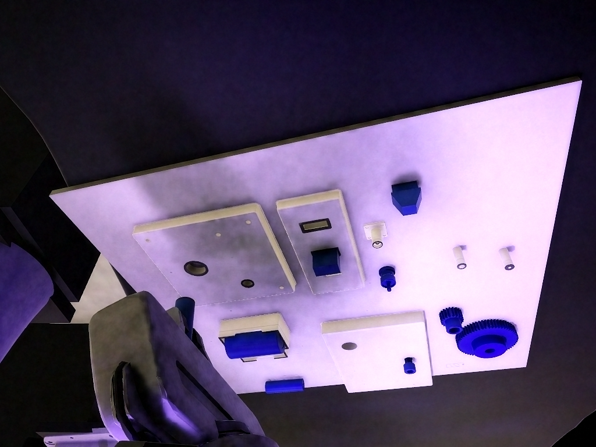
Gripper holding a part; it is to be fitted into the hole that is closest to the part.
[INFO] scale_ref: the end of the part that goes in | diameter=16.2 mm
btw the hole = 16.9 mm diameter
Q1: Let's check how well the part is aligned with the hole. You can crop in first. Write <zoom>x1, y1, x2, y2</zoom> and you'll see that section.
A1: <zoom>150, 230, 250, 330</zoom>
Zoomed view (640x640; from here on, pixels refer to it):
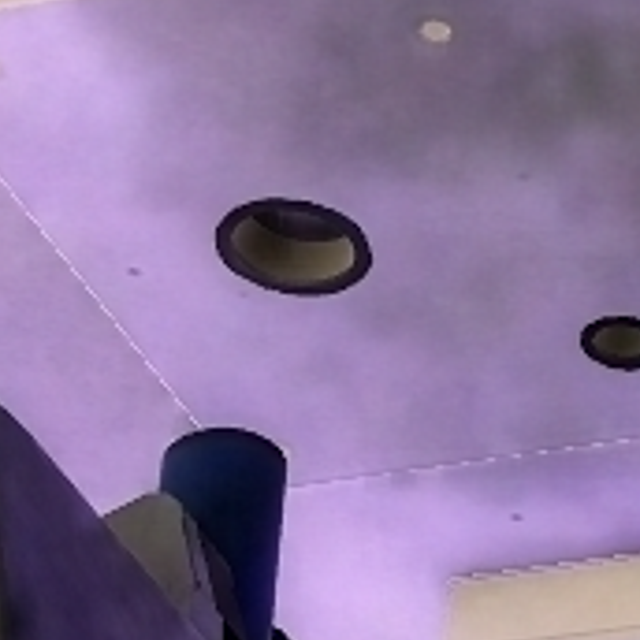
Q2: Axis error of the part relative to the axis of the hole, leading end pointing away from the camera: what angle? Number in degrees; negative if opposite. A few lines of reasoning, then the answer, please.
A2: Leading end at [224, 462]
10 mm back along its center line: [217, 525]
If it were straight, that would be at [209, 527]
The difference has a component of 3.4 px closer to the camera
At about 4.13 px/mm, that's 3.4 / 4.13 = 0.8 mm
Its rear end leans asin(0.8 / 10) = 5° that way, so its leading end points farther from the camera
Answer: 5
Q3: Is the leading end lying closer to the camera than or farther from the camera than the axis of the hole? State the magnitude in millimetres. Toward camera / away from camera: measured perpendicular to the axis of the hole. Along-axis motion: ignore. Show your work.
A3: Leading end at [224, 462], hole at [293, 248]
Gap along the axis ≈ 34.9 mm
Pushed straight in, it lands at [275, 254]
Its miss has a component of 9.0 px farther from the camera
Scale that way ≈ 4.3 px/mm
Offset = 9.0 / 4.3 = 2.1 mm
Answer: Farther, 2.1 mm
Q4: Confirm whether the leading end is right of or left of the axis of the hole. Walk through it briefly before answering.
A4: Leading end at [224, 462], hole at [293, 248]
Gap along the axis ≈ 34.9 mm
Pushed straight in, it lands at [275, 254]
Its miss has a component of 15.6 px left
Scale that way ≈ 7.26 px/mm
Offset = 15.6 / 7.26 = 2.1 mm
Answer: Left
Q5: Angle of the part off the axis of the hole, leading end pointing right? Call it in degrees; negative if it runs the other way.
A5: -6
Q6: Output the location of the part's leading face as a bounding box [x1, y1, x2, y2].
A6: [161, 424, 287, 499]
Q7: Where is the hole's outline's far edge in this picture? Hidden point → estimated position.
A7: [284, 284]
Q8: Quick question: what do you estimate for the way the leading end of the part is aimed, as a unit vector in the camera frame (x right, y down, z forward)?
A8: [-0.09, -0.68, 0.73]
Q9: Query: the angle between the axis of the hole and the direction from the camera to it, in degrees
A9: 53 degrees
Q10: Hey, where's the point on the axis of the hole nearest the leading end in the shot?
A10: [243, 457]
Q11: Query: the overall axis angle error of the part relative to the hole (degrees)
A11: 7 degrees
